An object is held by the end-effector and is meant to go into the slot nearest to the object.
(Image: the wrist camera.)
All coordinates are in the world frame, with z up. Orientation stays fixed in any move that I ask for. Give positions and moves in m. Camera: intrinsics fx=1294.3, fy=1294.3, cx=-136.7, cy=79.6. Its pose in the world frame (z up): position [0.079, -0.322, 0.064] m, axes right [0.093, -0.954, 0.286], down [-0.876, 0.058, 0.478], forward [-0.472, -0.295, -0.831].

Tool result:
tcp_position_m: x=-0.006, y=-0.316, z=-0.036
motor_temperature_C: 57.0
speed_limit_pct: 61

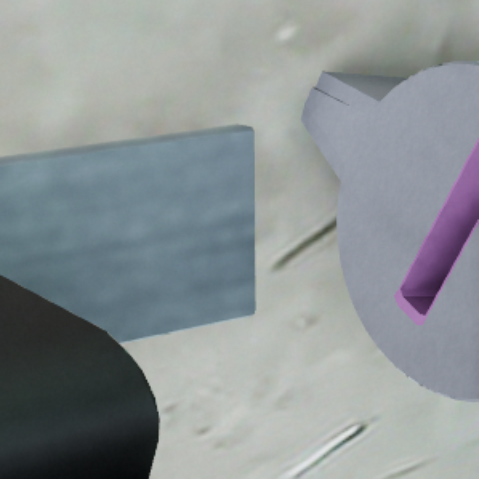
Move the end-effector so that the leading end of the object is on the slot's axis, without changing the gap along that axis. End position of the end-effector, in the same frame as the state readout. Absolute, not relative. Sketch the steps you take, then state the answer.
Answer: Now at x=-0.006, y=-0.316, z=-0.036
Move by x=-0.002, y=0.000, z=-0.002
x: -0.006 - 0.002 = -0.008
y: -0.316 + 0.000 = -0.316
z: -0.036 - 0.002 = -0.038
Final answer: x=-0.008, y=-0.316, z=-0.038

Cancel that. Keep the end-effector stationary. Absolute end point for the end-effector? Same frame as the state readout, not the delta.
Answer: x=-0.006, y=-0.316, z=-0.036

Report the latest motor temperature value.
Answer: 57.0 C
